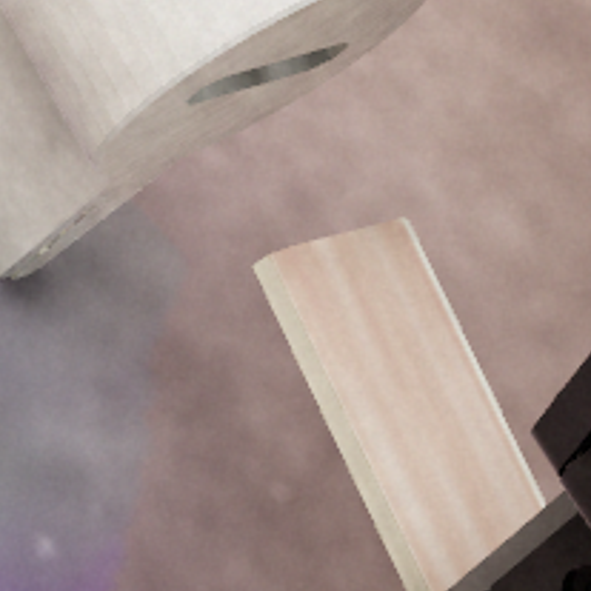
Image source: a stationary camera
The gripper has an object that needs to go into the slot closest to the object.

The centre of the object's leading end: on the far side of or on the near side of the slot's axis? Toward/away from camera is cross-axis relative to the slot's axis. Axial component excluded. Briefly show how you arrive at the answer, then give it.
Leading end at (331, 241), slot at (268, 73)
Gap along the axis ≈ 18.8 mm
Pushed straight in, it lands at (245, 93)
Its miss has a component of 5.6 px to the far side
Scale that way ≈ 1.86 px/mm
Offset = 5.6 / 1.86 = 3.0 mm
So: Far side
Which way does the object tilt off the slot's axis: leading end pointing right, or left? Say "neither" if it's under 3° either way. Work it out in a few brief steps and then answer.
Leading end at (331, 241)
30 mm back along its center line: (452, 493)
If it were straight, that would be at (472, 482)
The difference has a component of 22.4 px left
At about 9.41 px/mm, that's 22.4 / 9.41 = 2.4 mm
Its tail end leans asin(2.4 / 30) = 5° that way, so its leading end points right
So: Right
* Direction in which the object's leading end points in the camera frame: [-0.42, -0.89, 0.16]
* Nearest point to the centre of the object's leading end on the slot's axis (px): (355, 222)
